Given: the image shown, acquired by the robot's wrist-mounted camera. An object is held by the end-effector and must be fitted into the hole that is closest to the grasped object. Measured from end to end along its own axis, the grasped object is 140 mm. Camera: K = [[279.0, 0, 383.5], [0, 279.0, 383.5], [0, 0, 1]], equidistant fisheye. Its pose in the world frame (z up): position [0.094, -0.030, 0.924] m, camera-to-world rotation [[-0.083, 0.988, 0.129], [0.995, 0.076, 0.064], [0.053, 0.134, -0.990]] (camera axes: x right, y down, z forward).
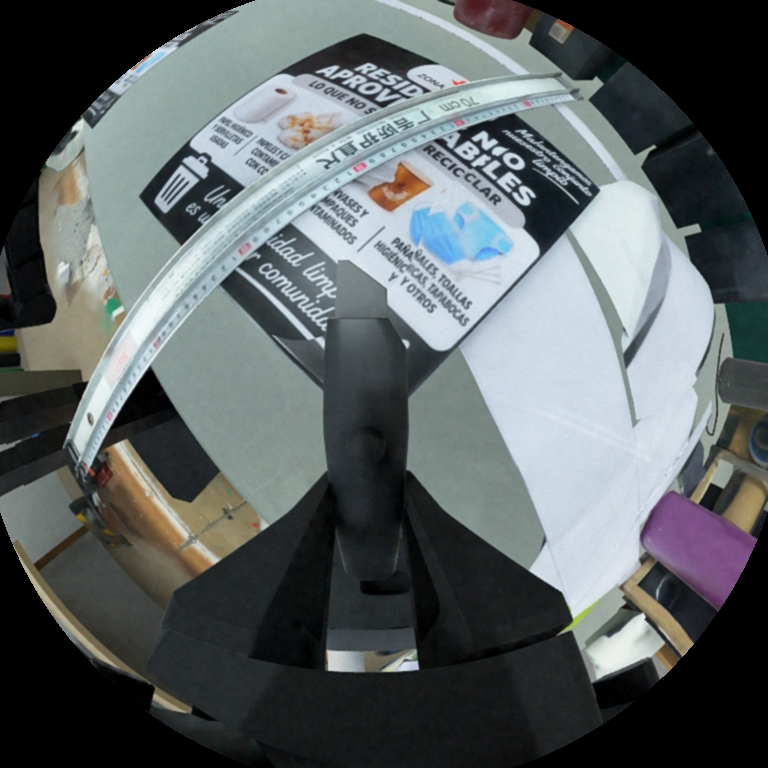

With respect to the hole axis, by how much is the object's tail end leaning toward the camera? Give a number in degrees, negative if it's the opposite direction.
14
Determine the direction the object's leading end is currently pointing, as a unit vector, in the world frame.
[0.97, 0.07, -0.23]
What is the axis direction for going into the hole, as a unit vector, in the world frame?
[1.00, 0.07, 0.00]
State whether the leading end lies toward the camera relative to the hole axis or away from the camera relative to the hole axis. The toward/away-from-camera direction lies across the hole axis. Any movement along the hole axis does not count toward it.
toward
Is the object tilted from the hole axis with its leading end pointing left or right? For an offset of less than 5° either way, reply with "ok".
ok
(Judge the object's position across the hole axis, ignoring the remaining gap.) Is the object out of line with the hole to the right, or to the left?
left
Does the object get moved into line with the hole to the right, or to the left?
right
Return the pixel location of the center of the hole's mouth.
(385, 582)
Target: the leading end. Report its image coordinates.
(370, 572)
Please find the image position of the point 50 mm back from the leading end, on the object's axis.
(368, 511)
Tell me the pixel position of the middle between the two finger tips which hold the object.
(368, 482)
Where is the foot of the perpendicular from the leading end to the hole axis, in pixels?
(386, 564)
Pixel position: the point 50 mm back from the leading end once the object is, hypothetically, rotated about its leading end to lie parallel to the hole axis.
(368, 494)
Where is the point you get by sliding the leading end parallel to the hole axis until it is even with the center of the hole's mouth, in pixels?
(370, 591)
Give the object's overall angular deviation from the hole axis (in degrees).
14°
